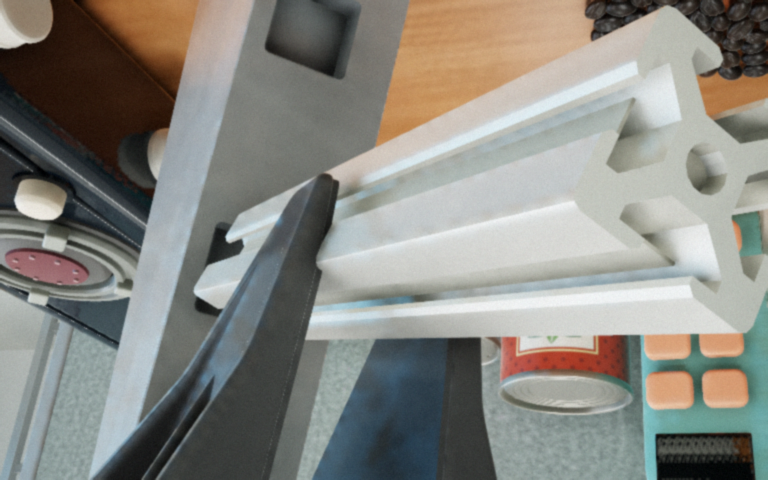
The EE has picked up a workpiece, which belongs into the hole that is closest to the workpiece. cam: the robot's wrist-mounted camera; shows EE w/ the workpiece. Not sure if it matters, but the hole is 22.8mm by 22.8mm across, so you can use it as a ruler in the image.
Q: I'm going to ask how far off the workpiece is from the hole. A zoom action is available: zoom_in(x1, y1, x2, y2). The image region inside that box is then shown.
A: zoom_in(50, 60, 460, 470)
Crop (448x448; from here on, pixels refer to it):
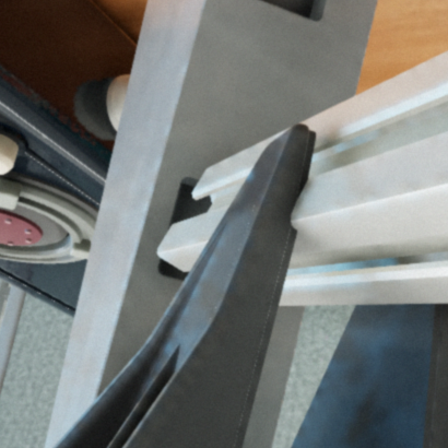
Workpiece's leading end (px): (226, 236)
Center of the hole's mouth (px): (217, 237)
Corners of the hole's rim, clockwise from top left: (182, 174), (275, 203), (252, 298), (156, 273)
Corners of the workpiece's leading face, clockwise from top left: (209, 164), (294, 220), (243, 309), (154, 253)
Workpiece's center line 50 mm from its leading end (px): (319, 214)
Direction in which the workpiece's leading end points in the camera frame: [-0.42, 0.11, 0.90]
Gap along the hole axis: 24 mm
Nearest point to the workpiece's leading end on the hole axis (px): (251, 230)
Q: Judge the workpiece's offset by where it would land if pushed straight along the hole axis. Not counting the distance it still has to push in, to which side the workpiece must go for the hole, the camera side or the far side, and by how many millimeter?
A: To the far side, 5 mm.
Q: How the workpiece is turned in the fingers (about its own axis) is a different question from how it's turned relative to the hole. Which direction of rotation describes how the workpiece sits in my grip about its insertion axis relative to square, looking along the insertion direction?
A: Clockwise
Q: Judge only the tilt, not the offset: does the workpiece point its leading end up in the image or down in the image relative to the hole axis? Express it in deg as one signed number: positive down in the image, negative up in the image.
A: 0
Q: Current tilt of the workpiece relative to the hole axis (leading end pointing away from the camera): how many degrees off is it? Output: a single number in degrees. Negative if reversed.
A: 0
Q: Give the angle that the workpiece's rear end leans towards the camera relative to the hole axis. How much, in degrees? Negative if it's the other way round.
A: 0
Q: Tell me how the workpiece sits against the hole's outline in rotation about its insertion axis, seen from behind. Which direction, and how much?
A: Clockwise, 16 degrees
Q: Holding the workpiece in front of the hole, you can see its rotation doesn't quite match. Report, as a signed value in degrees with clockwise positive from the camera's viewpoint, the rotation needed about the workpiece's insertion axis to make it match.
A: -16 degrees
